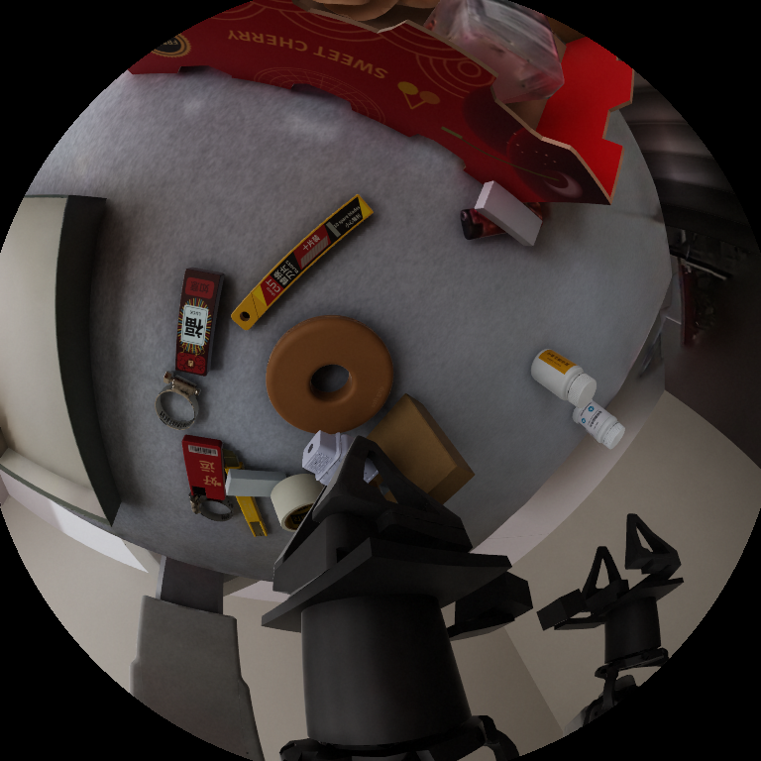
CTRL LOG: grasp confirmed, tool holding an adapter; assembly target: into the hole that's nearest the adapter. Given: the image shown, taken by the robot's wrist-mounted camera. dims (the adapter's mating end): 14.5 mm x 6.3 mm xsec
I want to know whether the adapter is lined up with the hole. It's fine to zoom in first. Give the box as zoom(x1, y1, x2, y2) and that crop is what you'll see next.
zoom(300, 420, 410, 530)
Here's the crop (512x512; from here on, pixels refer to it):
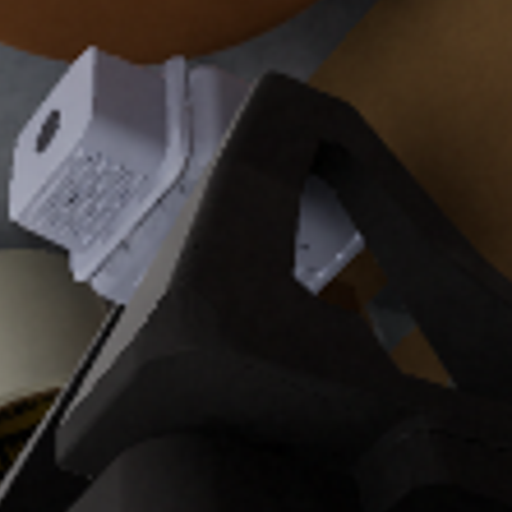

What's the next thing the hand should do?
Swing the adapter's back end 6° towards the camera, pivoting on its leading end. Roll it 4° counterclockwise, as seen from its back end. Then guide it straight in.
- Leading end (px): (383, 278)
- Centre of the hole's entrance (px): (416, 289)
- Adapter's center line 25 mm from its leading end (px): (239, 218)
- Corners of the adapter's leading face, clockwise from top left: (350, 291), (411, 233), (418, 264), (355, 322)
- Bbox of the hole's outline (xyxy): [370, 229, 466, 349]
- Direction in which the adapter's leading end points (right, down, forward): [0.78, 0.49, 0.39]
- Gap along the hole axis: 6 mm
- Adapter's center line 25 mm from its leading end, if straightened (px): (247, 227)
